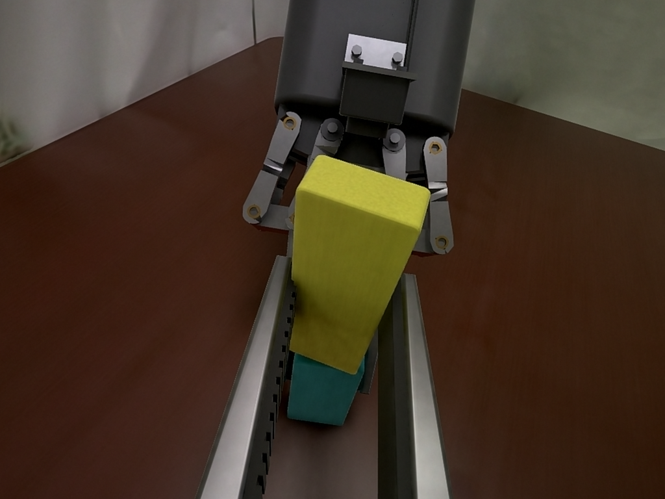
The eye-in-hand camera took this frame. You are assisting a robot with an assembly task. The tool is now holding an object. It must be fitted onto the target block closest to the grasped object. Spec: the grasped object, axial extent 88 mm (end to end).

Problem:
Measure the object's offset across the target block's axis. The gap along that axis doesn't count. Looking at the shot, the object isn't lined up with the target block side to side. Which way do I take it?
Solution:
Right
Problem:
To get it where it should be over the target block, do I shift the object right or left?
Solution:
right
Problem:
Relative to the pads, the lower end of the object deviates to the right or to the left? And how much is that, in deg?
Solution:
0.1 deg left
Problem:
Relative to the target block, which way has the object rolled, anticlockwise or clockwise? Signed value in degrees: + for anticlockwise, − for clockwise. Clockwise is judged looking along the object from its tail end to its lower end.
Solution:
-13.6
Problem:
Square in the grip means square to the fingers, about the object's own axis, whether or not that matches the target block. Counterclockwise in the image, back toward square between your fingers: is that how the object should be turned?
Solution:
Yes
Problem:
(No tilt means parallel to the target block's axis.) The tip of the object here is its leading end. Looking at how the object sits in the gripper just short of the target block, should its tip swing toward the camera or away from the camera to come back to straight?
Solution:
Its tip should swing 6.2° toward the camera.
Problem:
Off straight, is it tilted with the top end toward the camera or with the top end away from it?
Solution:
Top toward
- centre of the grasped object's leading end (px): (326, 348)
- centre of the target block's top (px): (330, 350)
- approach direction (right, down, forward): [-0.13, 0.68, 0.72]
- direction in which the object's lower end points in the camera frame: [-0.11, 0.60, 0.79]
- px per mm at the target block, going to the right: 2.5
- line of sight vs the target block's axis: 29.7 deg
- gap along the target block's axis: 2 mm
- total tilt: 6.2 deg
